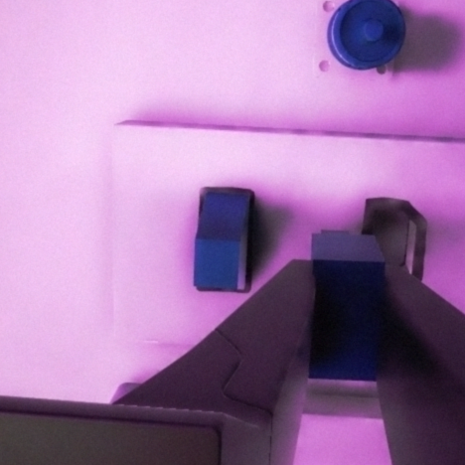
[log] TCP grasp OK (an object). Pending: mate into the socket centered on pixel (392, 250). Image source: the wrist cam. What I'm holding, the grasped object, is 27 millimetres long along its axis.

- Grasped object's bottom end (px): x=337, y=269
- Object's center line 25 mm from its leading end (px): x=345, y=317
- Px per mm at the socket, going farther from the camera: 4.4
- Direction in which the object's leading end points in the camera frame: [0.04, -0.20, 0.98]
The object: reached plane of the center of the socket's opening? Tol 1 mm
No
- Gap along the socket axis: 7.9 mm
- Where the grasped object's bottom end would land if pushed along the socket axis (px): x=335, y=256
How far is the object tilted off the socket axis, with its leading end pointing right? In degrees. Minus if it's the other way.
0
